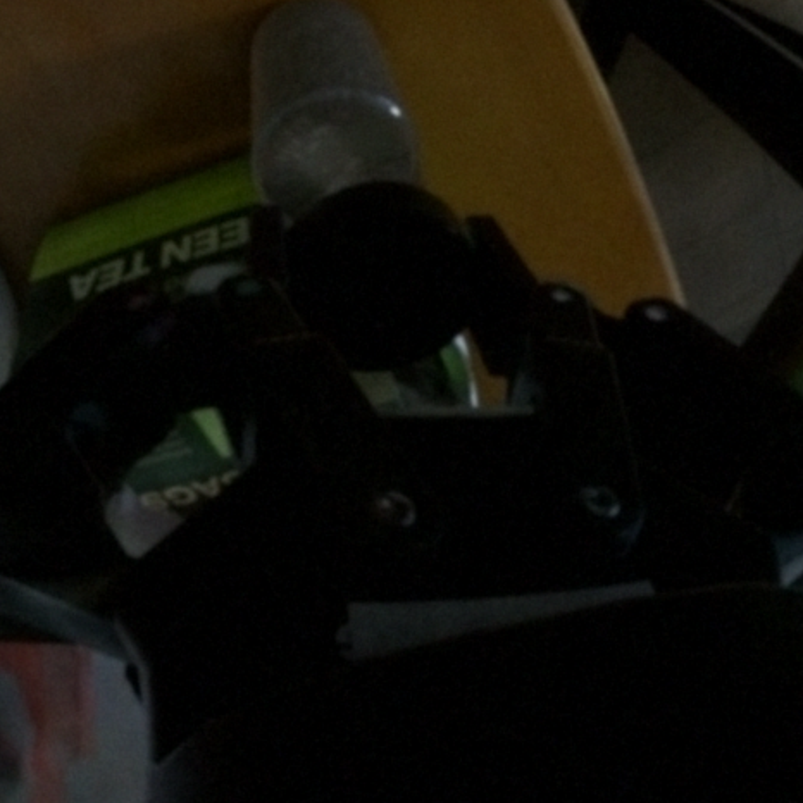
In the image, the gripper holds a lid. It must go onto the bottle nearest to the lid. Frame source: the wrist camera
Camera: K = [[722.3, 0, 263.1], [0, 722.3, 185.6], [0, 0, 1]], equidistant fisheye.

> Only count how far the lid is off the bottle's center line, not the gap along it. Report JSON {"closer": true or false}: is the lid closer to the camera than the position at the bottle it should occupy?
{"closer": false}
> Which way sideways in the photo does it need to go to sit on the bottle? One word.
left
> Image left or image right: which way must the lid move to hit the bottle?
Image left
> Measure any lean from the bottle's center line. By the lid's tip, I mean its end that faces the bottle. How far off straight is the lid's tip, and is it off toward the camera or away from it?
4°, away from the camera
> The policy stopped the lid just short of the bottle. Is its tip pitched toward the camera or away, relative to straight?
Its tip is pitched away from the camera.
